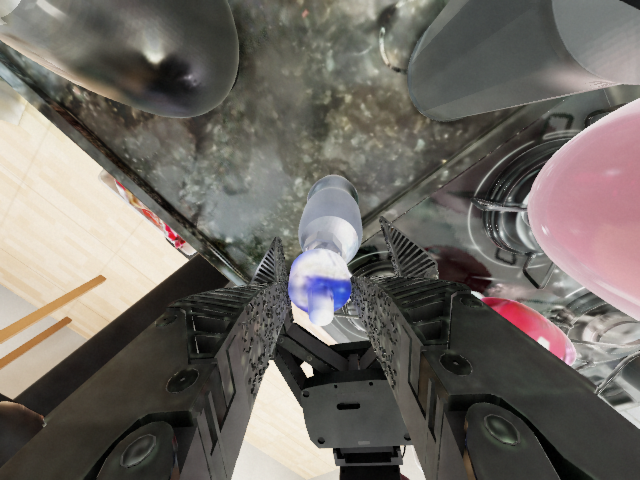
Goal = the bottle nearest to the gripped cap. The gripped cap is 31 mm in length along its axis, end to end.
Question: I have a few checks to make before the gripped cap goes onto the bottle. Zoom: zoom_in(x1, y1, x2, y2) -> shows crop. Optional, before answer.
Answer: zoom_in(280, 200, 420, 340)
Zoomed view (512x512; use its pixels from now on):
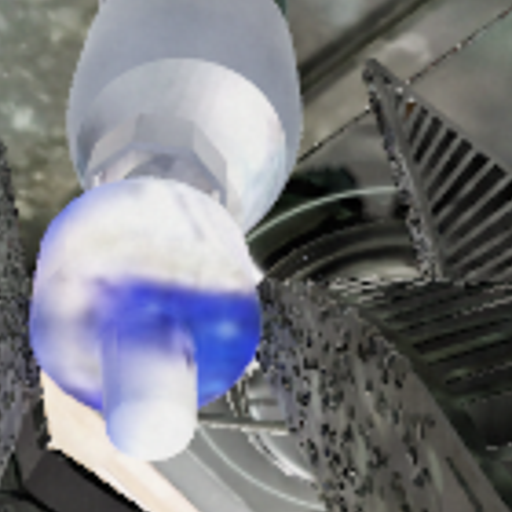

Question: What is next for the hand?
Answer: Swing the gripped cap's tail end 6° left, pivoting on its leading end. Then push it straight on.

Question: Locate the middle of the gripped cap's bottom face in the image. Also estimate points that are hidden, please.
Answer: [143, 267]

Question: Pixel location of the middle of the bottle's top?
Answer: [153, 209]

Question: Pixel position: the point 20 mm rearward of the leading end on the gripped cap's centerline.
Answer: [147, 362]

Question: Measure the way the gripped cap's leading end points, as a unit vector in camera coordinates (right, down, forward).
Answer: [-0.03, -0.43, 0.90]

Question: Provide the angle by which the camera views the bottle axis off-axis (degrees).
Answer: 28

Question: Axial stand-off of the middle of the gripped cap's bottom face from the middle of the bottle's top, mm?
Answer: 17.4 mm

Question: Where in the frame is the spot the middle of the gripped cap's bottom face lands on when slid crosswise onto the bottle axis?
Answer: [145, 266]

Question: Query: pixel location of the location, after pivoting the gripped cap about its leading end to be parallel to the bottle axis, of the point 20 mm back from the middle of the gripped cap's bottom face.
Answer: [130, 356]

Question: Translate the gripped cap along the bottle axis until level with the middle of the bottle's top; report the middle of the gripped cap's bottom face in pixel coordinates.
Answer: [151, 210]
